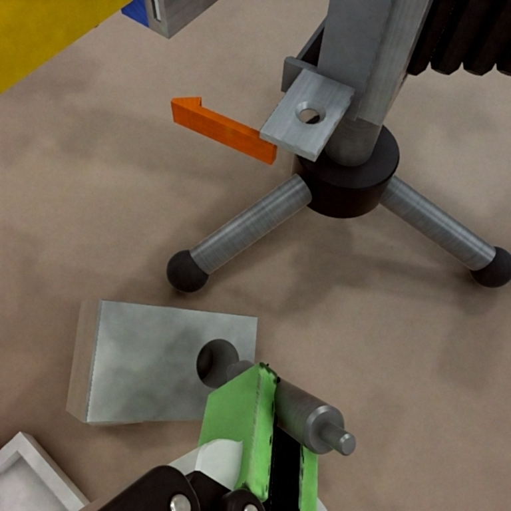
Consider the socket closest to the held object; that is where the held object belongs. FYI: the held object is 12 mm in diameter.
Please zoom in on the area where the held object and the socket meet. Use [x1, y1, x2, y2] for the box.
[170, 310, 320, 460]
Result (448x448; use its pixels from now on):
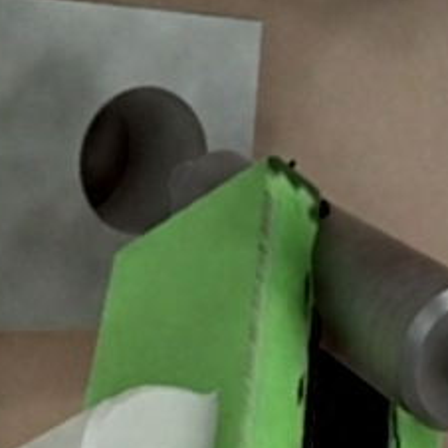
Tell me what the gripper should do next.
Swing the held object's back end 9.9 deg toward the top of the picture and 5.7 deg further from the camera, pivoting on its leading end. Move the held object 2.3 mm nearer to the camera. Then slide it straight in.
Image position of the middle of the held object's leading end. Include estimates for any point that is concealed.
x=186, y=181
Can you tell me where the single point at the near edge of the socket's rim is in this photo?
x=80, y=149
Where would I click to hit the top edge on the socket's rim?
x=157, y=86
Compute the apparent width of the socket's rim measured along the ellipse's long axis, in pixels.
151
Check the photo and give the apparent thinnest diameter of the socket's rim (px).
127
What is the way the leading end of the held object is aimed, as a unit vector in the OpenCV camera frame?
[-0.42, -0.03, 0.90]
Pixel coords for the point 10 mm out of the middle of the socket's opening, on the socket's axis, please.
x=186, y=166
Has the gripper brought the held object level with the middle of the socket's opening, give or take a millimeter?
no
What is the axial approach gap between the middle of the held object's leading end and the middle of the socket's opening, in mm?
6.8
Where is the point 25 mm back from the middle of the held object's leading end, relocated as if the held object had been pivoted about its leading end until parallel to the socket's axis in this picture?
x=306, y=201
